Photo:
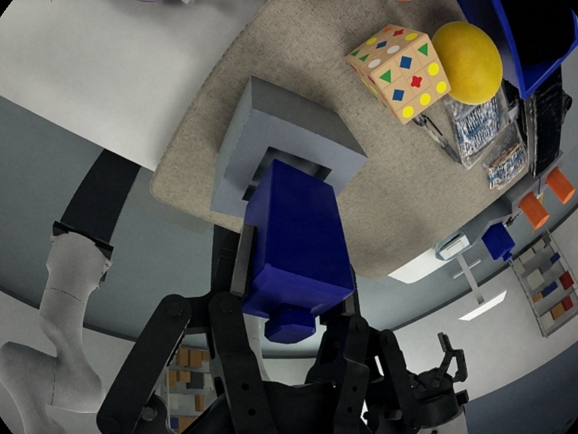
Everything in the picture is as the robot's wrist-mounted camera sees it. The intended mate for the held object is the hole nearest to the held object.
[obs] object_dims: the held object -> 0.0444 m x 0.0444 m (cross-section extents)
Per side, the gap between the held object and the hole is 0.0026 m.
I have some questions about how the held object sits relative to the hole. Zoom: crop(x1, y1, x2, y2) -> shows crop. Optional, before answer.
crop(140, 130, 410, 400)
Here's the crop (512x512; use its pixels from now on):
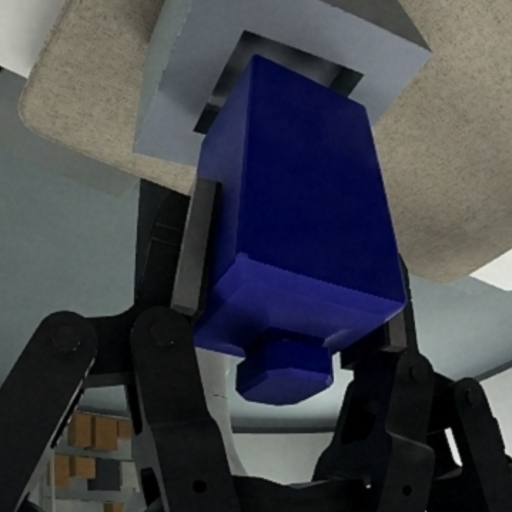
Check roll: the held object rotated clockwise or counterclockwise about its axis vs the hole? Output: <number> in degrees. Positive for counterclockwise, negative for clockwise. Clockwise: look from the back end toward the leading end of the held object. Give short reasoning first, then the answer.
Across its leading end, its midline runs from [225, 100] to [332, 147]
Matched to the hole, that would run from [224, 102] to [334, 145]
So it's rolled about 2° clockwise
Answer: -2
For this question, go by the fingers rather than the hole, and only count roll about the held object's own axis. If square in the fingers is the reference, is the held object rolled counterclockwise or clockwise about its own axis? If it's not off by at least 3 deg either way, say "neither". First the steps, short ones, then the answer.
Across its leading end, its midline runs from [225, 100] to [332, 147]
Square in the fingers, that would run from [222, 105] to [335, 143]
So it's rolled about 6° clockwise
Answer: Clockwise
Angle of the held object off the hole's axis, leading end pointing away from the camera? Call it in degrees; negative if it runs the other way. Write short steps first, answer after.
Leading end at [281, 124]
50 mm back along its center line: [282, 236]
If it were straight, that would be at [304, 244]
The difference has a component of 9.9 px closer to the camera
At about 1.82 px/mm, that's 9.9 / 1.82 = 5.4 mm
Its back end leans asin(5.4 / 50) = 6° that way, so its leading end points farther from the camera
Answer: 6
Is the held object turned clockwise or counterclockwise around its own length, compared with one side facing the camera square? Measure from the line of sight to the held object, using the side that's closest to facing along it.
Clockwise
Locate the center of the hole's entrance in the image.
[276, 102]
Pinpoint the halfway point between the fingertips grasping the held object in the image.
[285, 235]
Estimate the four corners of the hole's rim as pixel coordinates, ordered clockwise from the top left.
[243, 29], [365, 74], [301, 159], [191, 131]
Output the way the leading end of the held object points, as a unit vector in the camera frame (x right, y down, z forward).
[-0.01, -0.69, 0.73]
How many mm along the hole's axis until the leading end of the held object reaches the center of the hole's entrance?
11.8 mm
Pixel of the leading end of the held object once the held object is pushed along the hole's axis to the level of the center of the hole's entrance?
[277, 103]
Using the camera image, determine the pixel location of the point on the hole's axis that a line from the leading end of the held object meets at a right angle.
[280, 124]
